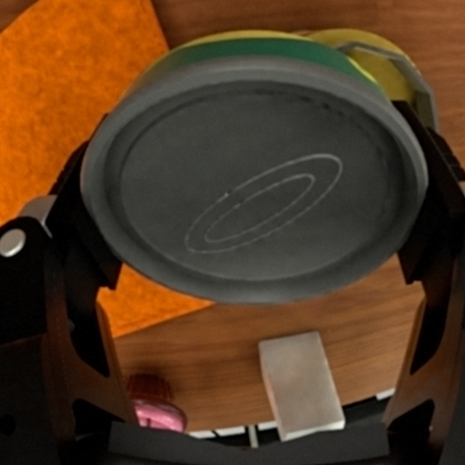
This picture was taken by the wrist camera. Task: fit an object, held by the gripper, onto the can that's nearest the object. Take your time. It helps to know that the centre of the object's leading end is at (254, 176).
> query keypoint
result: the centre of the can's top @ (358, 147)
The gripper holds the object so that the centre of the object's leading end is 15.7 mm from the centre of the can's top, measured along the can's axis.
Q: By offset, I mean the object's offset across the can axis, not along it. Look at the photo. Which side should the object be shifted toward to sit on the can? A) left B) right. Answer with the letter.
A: B
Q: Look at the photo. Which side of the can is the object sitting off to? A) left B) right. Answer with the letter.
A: A
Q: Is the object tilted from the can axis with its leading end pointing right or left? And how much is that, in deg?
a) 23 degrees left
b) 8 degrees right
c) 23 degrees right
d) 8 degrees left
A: b
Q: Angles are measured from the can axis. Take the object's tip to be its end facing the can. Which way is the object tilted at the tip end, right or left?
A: Right
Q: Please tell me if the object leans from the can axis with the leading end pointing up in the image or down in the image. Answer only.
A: up
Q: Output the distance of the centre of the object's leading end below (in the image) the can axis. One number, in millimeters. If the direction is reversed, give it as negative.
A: +0.5
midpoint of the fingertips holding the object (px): (255, 128)
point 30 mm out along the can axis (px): (418, 192)
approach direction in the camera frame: [-0.14, -0.34, 0.93]
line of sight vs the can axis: 30 degrees
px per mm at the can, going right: 3.3
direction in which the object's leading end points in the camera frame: [0.00, -0.66, 0.75]
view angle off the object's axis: 43 degrees
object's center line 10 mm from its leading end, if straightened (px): (261, 196)
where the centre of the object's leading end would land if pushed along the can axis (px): (245, 153)
